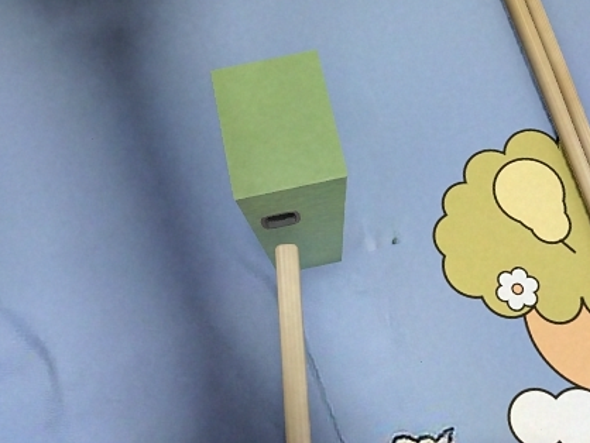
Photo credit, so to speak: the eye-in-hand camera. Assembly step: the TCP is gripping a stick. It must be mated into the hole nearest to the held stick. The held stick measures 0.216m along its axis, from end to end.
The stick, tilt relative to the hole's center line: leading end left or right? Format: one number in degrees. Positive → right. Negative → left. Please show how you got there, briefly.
Leading end at (286, 246)
30 mm back along its center line: (293, 355)
If it were straight, that would be at (308, 353)
The difference has a component of 15.6 px left
At about 3.79 px/mm, that's 15.6 / 3.79 = 4.1 mm
Its back end leans asin(4.1 / 30) = 8° that way, so its leading end points right
Final answer: +8
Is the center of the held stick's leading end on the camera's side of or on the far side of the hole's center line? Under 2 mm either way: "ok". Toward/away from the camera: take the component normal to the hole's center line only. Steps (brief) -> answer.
Leading end at (286, 246), hole at (280, 220)
Gap along the axis ≈ 6.5 mm
Pushed straight in, it lands at (282, 224)
Its miss has a component of 4.3 px away from the camera
Scale that way ≈ 1.26 px/mm
Offset = 4.3 / 1.26 = 3.4 mm
Final answer: Far side
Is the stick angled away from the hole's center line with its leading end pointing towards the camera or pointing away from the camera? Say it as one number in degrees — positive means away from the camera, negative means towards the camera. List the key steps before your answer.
If it were straight, the stick would be seen about 73° from end-on
It's seen about 77° from end-on
Its back end leans 77 - 73 = 4° away from the camera, so its leading end points towards the camera
Final answer: -4
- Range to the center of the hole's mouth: 12.1 cm
